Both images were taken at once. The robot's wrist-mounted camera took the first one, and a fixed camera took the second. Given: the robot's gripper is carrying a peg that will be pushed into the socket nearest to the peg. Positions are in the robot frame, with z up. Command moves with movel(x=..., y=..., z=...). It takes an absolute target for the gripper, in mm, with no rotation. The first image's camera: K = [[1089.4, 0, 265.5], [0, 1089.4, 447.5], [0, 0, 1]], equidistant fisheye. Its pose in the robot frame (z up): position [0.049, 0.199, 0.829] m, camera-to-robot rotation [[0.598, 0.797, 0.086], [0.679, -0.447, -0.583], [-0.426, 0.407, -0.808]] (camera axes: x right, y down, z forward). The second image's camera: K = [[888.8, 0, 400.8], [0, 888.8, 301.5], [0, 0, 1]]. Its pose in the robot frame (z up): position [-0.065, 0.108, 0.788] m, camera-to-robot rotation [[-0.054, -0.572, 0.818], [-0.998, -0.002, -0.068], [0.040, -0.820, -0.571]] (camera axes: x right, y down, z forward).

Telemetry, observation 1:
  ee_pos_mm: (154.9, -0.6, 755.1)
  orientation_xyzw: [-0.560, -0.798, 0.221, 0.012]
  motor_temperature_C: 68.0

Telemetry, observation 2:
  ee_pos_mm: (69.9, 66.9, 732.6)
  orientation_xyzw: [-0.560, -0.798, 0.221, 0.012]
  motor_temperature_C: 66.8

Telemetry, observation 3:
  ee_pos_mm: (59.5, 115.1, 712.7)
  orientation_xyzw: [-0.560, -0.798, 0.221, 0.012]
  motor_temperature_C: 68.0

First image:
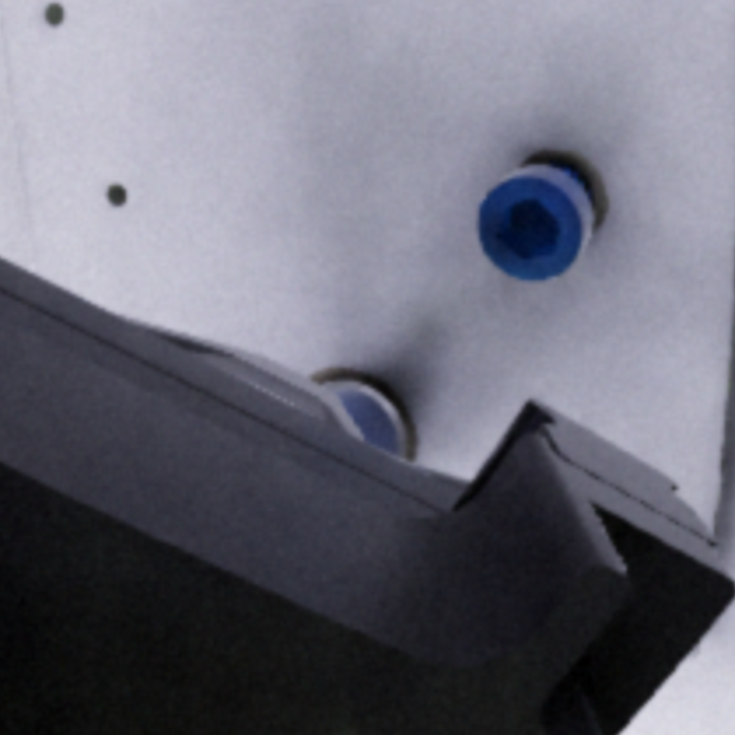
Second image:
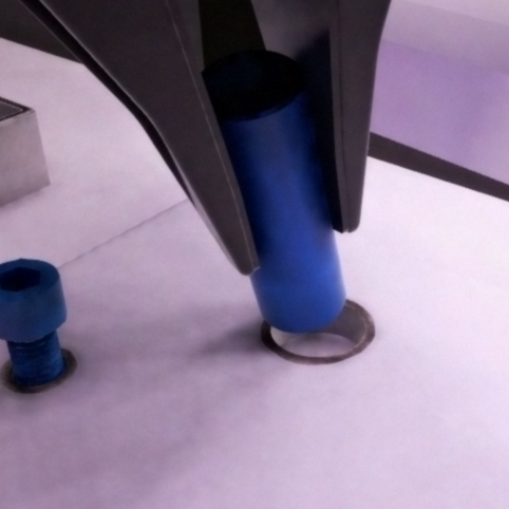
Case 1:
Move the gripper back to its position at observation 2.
movel(x=69.9, y=66.9, z=732.6)

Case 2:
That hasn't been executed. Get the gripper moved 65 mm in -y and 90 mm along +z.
movel(x=59.5, y=50.1, z=802.7)
